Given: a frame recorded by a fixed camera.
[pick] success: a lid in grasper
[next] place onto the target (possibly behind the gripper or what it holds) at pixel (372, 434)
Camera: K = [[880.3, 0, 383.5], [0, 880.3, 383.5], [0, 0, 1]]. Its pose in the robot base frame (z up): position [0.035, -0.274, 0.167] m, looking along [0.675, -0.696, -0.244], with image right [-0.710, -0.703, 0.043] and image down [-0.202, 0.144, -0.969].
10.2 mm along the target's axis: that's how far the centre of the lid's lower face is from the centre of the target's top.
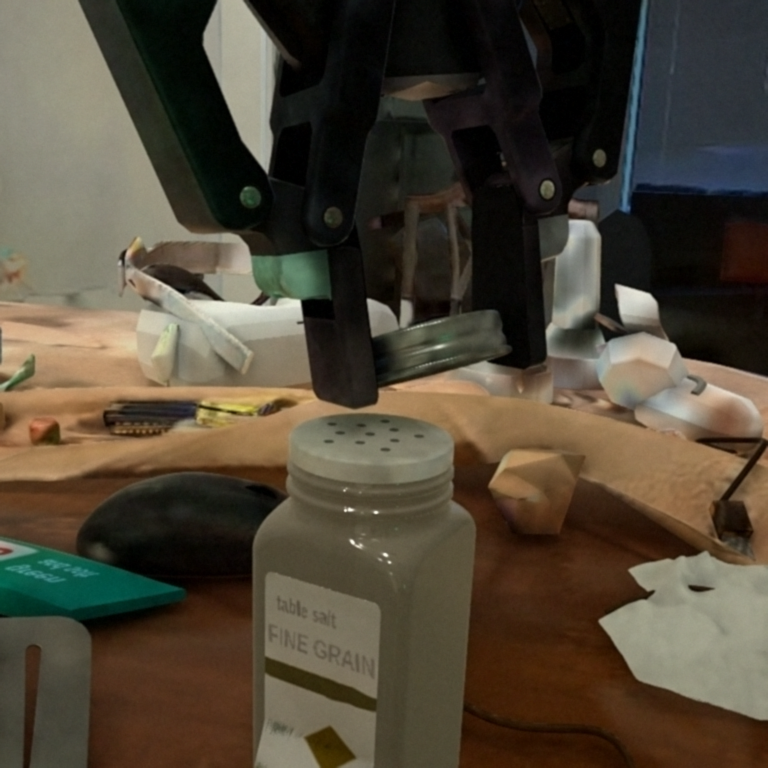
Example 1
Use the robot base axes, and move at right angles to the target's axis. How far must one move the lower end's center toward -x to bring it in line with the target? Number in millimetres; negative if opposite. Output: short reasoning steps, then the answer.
Move to the right ≈ -13.0 mm, along [-0.73, -0.68, 0.00]
Move further from the camera ≈ -21.5 mm, along [0.68, -0.73, 0.00]
x: -13.0 × -0.73 + -21.5 × 0.68 = -5.1 mm
So: +5.1
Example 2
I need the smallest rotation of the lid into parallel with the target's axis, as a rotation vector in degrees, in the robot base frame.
[1, -23, 0]
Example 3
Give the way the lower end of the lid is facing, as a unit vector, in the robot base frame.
[-0.39, -0.01, -0.92]
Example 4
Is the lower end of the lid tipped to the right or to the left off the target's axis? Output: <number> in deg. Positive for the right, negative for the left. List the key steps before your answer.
Lower end at x=428, y=374
10 mm back along its center line: x=418, y=336
If it were straight, that would be at x=430, y=335
The difference has a component of 11.6 px to the left
At about 3.92 px/mm, that's 11.6 / 3.92 = 3.0 mm
Its back end leans asin(3.0 / 10) = 17° that way, so its lower end points to the right
So: +17
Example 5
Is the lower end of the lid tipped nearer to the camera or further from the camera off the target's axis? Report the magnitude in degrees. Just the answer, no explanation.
Nearer, 16°
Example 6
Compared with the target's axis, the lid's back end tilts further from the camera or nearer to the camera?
Further
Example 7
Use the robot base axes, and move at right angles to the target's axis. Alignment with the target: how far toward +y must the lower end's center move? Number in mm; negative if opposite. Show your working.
Move to the right ≈ -13.0 mm, along [-0.73, -0.68, 0.00]
Move further from the camera ≈ -21.5 mm, along [0.68, -0.73, 0.00]
y: -13.0 × -0.68 + -21.5 × -0.73 = 24.5 mm
So: +24.5
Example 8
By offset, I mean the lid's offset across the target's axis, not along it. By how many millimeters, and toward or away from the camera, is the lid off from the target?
21.5 mm away from the camera.
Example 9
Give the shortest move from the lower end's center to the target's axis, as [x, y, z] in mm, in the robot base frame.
[-5.1, 24.6, 0.0]
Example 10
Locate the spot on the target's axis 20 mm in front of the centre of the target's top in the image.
x=375, y=351
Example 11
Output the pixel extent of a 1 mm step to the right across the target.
4.2
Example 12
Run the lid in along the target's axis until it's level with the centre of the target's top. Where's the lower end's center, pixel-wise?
x=425, y=412
